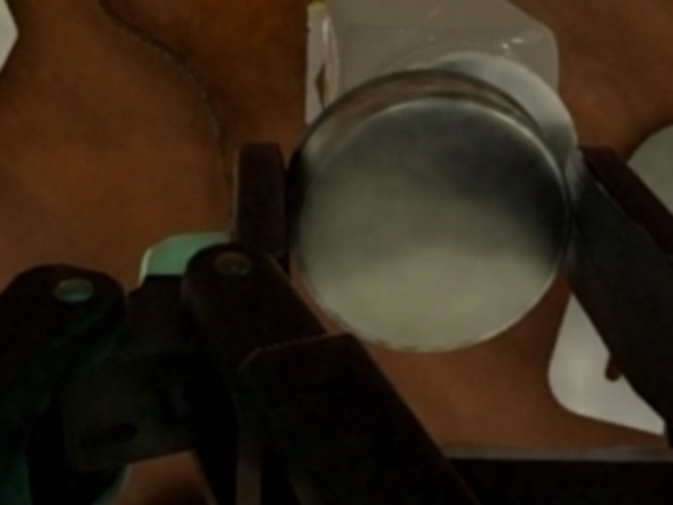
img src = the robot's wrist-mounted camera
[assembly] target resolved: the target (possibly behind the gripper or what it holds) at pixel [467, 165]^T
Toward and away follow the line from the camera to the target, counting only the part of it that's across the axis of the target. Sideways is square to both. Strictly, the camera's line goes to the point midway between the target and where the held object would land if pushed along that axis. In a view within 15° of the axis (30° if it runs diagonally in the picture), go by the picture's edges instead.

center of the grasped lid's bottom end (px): [418, 200]
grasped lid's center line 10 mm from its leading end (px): [430, 226]
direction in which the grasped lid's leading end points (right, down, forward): [0.01, -0.27, 0.96]
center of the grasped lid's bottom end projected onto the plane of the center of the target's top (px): [406, 170]
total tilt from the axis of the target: 2.9 degrees
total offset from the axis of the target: 10.7 mm
